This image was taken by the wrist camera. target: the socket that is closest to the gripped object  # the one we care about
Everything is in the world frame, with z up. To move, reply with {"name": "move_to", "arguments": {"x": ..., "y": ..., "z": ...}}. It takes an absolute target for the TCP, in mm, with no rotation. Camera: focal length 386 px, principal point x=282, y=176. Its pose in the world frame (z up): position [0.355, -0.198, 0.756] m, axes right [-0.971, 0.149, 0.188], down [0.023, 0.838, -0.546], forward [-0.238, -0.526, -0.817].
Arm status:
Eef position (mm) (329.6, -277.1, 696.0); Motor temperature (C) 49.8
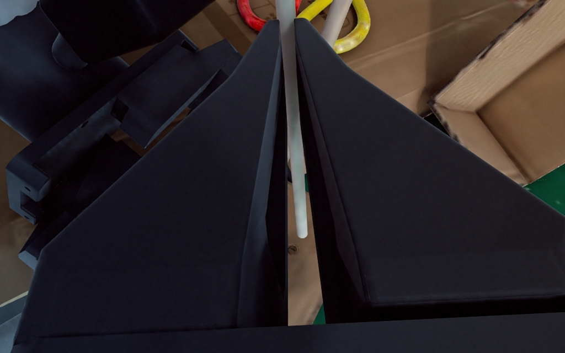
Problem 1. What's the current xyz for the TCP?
(329.6, -277.1, 696.0)
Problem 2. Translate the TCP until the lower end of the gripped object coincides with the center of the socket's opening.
{"name": "move_to", "arguments": {"x": 328.8, "y": -279.4, "z": 673.1}}
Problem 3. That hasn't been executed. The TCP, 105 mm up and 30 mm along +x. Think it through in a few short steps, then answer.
Now at (329.6, -277.1, 696.0)
Move by (30.0, 0.0, 105.0)
x: 329.6 + 30.0 = 359.6
y: -277.1 + 0.0 = -277.1
z: 696.0 + 105.0 = 801.0
=> {"name": "move_to", "arguments": {"x": 359.6, "y": -277.1, "z": 801.0}}
